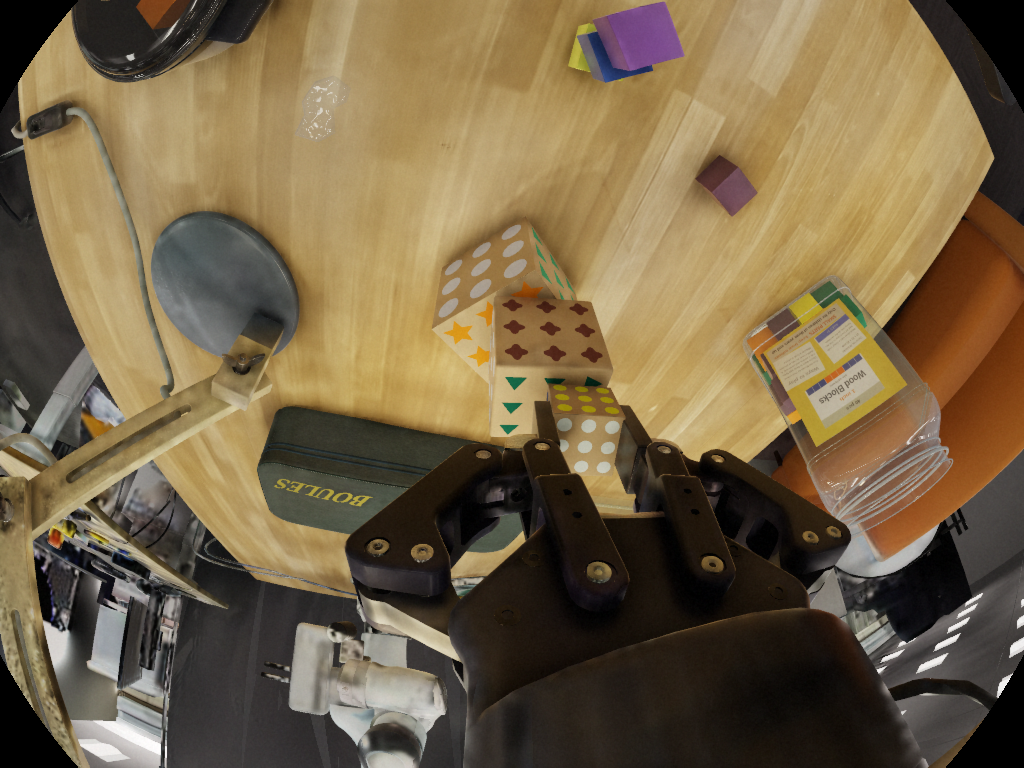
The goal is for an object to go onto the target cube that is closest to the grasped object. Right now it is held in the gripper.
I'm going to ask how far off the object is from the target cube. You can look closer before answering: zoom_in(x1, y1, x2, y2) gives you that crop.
zoom_in(370, 290, 700, 620)
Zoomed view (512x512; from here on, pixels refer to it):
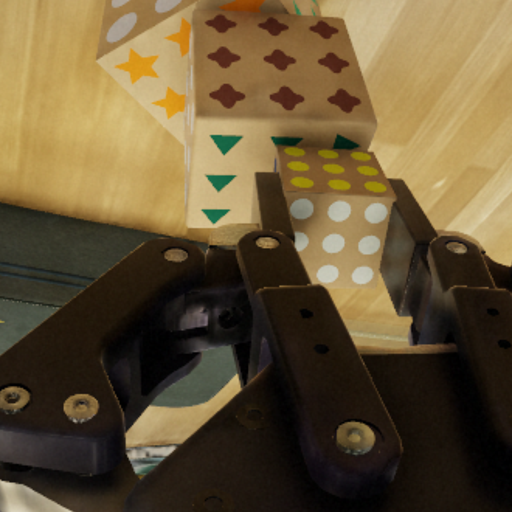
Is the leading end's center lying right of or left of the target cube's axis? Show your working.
Leading end at x=318, y=191, target cube at x=275, y=182
Gap along the axis ≈ 7.6 mm
Pushed straight on, it lands at x=314, y=172
Its miss has a component of 40.4 px right
Scale that way ≈ 3.2 px/mm
Offset = 40.4 / 3.2 = 12.6 mm
=> right
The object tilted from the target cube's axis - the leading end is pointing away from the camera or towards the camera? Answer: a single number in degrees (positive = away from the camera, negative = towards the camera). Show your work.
If it were straight, the object would be seen about 53° from end-on
It's seen about 29° from end-on
Its tail end leans 53 - 29 = 24° towards the camera, so its leading end points away from the camera
=> 24
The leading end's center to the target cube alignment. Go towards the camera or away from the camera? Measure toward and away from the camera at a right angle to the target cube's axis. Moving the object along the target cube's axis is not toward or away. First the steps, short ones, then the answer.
Leading end at x=318, y=191, target cube at x=275, y=182
Gap along the axis ≈ 7.6 mm
Pushed straight on, it lands at x=314, y=172
Its miss has a component of 3.0 px towards the camera
Scale that way ≈ 2.01 px/mm
Offset = 3.0 / 2.01 = 1.5 mm
=> away
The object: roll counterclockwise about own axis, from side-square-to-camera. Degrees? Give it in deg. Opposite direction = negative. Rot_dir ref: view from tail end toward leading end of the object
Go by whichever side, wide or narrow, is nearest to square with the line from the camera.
-22
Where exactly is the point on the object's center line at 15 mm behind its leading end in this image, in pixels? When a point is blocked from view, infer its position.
x=325, y=216
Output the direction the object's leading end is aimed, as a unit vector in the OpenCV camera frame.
[0.01, -0.39, 0.92]
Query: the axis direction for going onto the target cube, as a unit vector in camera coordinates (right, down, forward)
[-0.05, -0.74, 0.68]
